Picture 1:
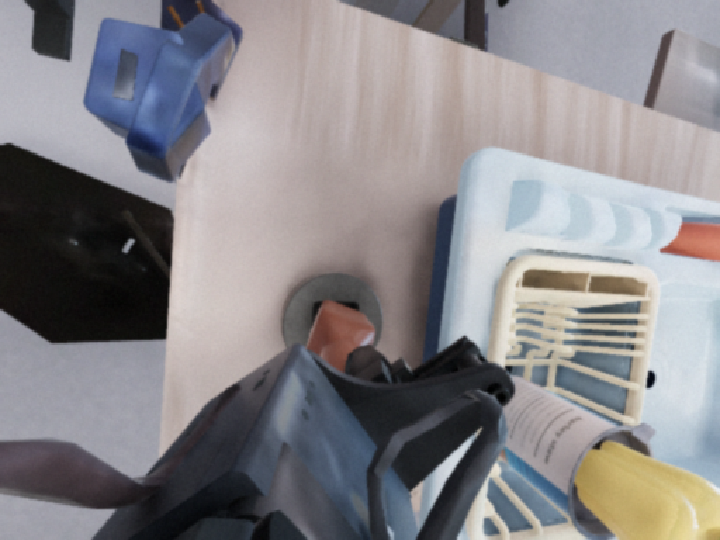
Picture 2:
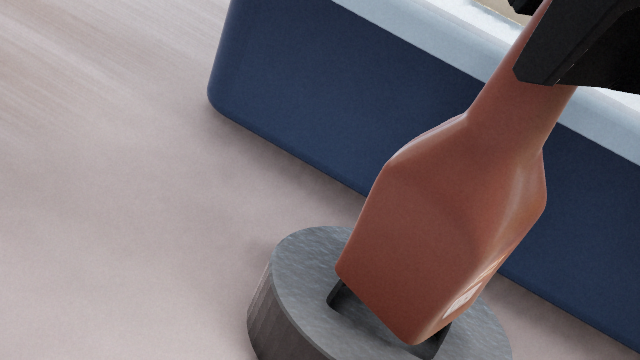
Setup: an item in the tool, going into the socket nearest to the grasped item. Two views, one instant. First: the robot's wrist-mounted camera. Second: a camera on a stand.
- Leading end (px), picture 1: [337, 327]
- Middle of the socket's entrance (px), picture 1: [335, 324]
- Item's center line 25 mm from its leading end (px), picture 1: [338, 338]
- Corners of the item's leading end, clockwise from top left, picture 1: [324, 297], [368, 314], [350, 356], [306, 339]
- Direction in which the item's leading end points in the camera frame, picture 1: [-0.08, -0.11, 0.99]
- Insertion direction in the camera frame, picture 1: [-0.31, -0.06, 0.95]
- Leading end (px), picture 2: [404, 285]
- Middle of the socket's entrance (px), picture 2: [393, 305]
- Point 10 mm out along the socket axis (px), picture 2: [408, 278]
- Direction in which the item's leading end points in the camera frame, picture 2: [-0.34, 0.68, 0.65]
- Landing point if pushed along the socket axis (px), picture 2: [393, 306]
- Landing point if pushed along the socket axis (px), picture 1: [335, 324]
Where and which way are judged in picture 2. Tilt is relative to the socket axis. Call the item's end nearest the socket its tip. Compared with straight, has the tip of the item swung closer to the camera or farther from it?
farther
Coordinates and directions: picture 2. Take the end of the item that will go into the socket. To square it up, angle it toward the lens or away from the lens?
Toward the lens
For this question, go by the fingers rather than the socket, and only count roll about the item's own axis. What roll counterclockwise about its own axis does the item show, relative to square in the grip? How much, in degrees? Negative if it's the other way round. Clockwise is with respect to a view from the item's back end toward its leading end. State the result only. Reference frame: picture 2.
+33
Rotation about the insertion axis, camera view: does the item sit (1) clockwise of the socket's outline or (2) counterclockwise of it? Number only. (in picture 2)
1
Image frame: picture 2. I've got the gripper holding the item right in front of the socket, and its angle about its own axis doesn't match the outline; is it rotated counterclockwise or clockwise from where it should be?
It's rotated 18° clockwise from where it should be.
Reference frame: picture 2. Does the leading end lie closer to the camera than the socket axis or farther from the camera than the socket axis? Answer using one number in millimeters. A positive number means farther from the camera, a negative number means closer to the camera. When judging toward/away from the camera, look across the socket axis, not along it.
0
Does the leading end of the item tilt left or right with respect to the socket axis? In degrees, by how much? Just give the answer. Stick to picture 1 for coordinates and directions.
13 deg right
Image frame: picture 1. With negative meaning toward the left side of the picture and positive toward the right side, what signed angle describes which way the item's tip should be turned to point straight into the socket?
-13°
